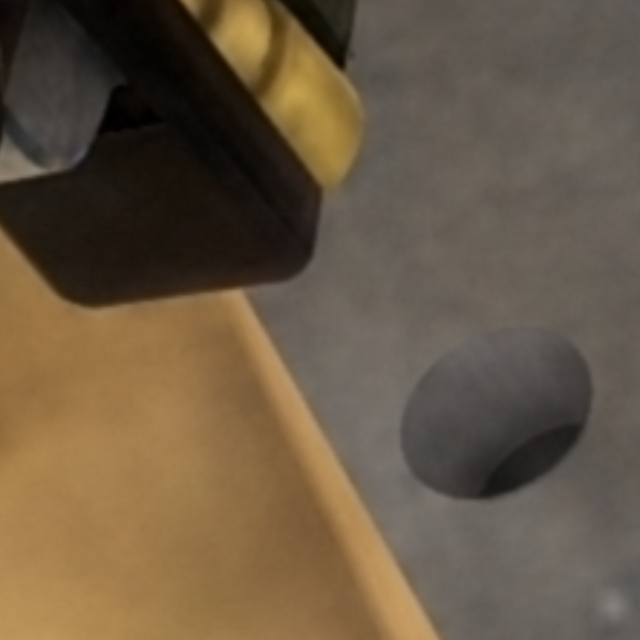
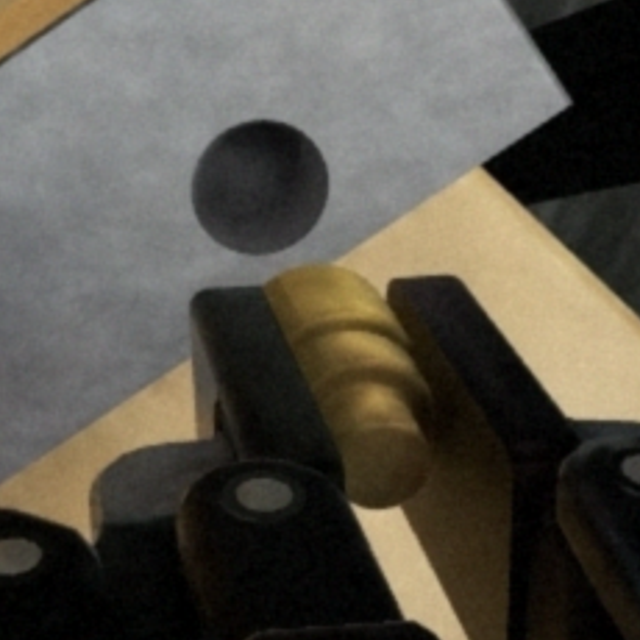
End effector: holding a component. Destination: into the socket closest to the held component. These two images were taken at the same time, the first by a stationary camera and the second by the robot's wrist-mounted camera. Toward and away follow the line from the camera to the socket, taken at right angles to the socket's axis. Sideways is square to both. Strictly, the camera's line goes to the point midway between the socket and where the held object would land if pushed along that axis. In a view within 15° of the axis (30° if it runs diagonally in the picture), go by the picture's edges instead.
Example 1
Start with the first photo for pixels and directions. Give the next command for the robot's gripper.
Tilt the component's tail end 3 degrees right and 2 degrees toward the camera, pivoting on its leading end. Move the component 2.0 mm right and 4.0 mm toward the camera. Then push it straight in.
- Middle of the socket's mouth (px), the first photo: (495, 412)
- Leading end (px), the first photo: (272, 154)
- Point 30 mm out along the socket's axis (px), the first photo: (337, 197)
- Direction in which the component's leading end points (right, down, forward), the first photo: [0.49, 0.55, 0.67]
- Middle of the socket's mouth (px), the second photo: (260, 188)
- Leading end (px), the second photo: (312, 335)
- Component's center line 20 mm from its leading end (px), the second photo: (368, 440)
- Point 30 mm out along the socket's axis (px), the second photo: (324, 282)
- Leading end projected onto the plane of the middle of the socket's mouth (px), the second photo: (242, 222)
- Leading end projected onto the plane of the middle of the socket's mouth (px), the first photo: (452, 395)
